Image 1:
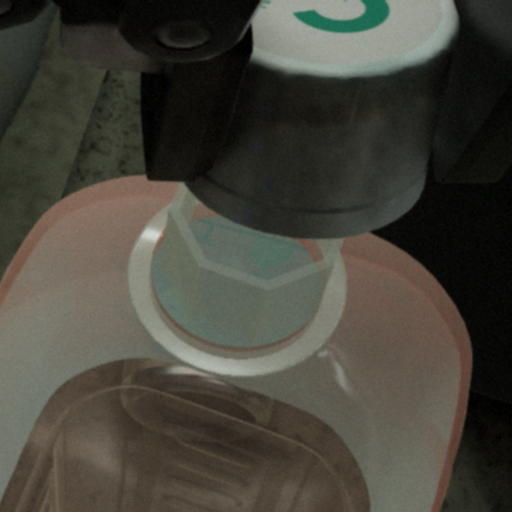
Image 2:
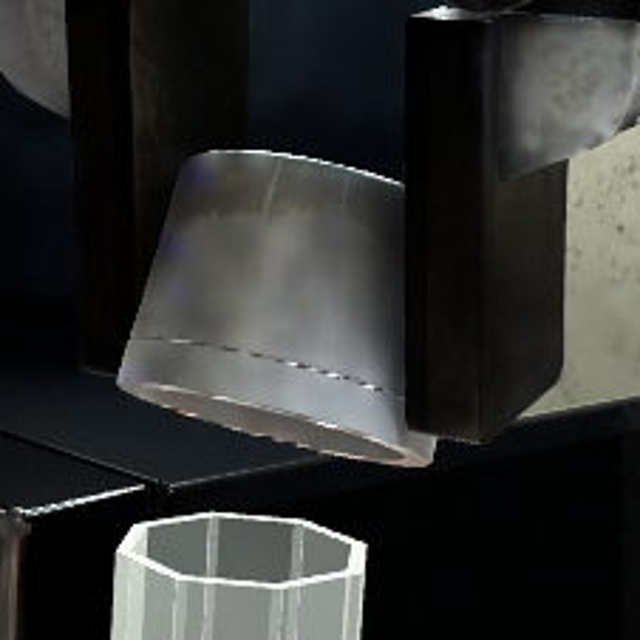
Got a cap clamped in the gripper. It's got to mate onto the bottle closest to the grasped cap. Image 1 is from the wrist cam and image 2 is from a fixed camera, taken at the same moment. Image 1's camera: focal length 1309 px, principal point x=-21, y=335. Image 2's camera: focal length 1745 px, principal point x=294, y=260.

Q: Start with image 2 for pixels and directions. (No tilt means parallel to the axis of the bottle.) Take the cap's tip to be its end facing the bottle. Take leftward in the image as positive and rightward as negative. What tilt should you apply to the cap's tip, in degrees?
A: -11°

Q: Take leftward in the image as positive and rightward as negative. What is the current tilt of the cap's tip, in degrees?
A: 11°

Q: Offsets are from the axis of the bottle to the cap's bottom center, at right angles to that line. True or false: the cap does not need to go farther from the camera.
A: False

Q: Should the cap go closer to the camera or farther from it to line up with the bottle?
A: Farther

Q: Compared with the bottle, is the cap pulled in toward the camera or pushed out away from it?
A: Pulled in

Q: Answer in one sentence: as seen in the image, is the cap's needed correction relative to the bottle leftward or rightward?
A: Its needed correction is leftward.

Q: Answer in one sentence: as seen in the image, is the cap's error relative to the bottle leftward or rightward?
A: Its error is rightward.

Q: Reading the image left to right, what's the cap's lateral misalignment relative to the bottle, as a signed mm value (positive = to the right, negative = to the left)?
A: +1.9 mm

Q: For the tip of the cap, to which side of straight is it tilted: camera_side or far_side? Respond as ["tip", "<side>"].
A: ["tip", "camera_side"]

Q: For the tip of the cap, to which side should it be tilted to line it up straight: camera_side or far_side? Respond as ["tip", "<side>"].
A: ["tip", "far_side"]

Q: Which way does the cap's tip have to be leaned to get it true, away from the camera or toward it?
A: Away
